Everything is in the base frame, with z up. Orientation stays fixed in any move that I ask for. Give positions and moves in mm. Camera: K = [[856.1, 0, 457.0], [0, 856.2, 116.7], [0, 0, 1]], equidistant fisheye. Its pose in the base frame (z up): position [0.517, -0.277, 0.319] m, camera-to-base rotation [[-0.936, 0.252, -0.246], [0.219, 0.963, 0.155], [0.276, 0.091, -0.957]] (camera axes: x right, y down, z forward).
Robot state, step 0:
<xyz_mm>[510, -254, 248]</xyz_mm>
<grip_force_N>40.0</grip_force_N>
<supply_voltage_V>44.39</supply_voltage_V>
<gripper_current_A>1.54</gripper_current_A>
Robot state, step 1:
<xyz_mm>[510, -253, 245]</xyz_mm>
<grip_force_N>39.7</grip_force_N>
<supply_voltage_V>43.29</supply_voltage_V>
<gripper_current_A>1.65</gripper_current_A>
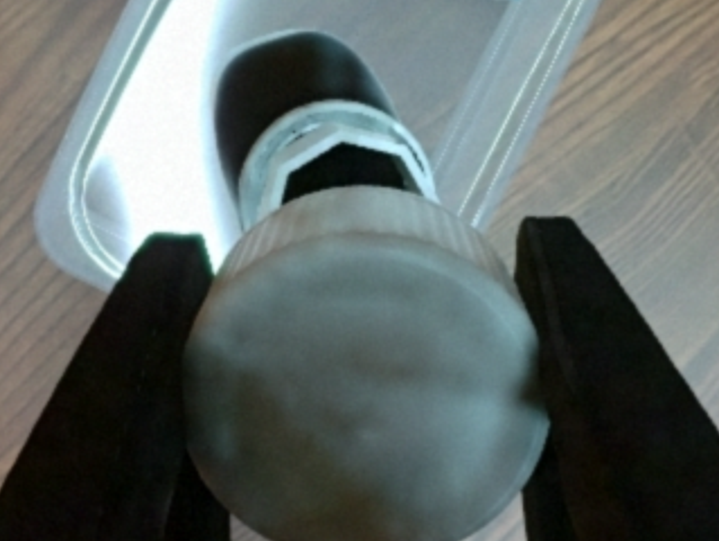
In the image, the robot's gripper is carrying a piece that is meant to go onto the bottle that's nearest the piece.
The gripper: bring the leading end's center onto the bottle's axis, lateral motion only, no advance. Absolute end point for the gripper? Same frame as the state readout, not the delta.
[504, -255, 245]
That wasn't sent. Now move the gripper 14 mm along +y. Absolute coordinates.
[510, -239, 245]
